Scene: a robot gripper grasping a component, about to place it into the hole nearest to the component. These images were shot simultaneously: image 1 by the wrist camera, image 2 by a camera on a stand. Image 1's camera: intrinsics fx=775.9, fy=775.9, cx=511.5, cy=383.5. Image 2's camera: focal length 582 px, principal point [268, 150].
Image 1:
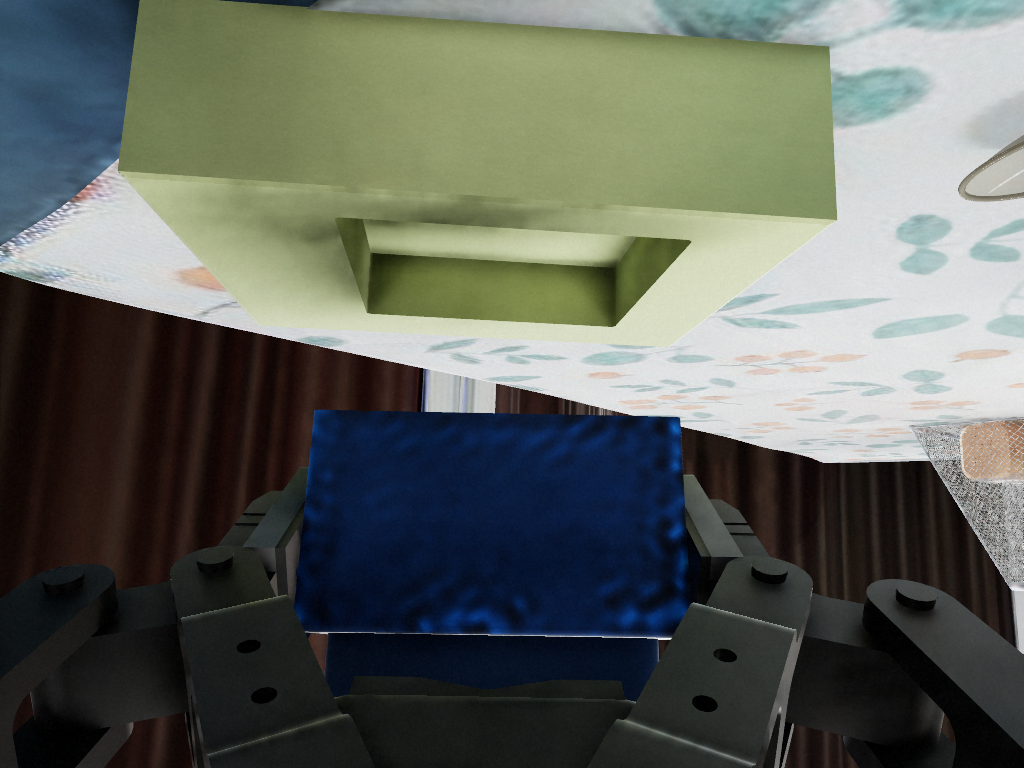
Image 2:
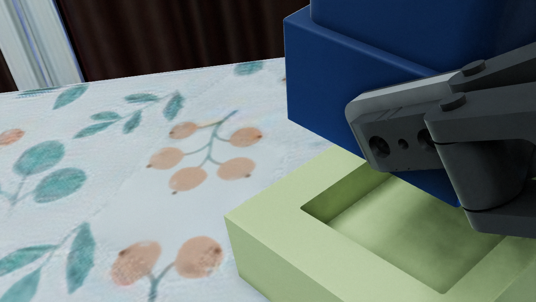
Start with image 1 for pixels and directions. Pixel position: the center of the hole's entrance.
[502, 283]
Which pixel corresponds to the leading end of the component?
[498, 456]
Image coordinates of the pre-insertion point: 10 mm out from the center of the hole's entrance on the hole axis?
[501, 327]
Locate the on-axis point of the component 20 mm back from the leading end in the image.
[496, 553]
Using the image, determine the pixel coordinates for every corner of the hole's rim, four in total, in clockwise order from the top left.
[333, 216], [693, 240], [614, 327], [367, 313]
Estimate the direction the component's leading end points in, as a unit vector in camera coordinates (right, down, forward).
[0.02, -0.95, 0.32]
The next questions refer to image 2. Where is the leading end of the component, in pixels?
[422, 110]
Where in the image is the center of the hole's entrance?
[422, 199]
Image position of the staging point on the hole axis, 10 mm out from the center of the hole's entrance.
[422, 177]
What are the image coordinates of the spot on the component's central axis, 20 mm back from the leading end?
[429, 57]
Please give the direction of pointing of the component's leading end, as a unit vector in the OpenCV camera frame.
[0.06, 0.76, 0.64]
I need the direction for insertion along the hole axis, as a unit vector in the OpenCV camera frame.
[0.16, 0.82, 0.55]
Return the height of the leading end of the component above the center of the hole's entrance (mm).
38
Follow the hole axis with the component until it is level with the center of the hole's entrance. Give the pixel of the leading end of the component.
[423, 200]
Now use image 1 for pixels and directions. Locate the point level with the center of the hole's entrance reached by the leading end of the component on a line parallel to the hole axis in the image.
[504, 282]
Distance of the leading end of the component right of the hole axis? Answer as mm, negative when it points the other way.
0
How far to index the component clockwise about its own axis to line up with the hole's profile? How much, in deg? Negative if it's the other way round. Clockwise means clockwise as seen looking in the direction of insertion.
+5
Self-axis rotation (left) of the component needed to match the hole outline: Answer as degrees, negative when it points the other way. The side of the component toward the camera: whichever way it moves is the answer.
-5
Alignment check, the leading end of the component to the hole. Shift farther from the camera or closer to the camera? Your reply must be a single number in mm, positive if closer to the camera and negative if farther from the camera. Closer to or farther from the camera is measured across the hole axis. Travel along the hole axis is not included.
0
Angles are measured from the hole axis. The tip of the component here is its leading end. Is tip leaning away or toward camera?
away
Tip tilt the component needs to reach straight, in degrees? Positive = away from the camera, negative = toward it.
-9°
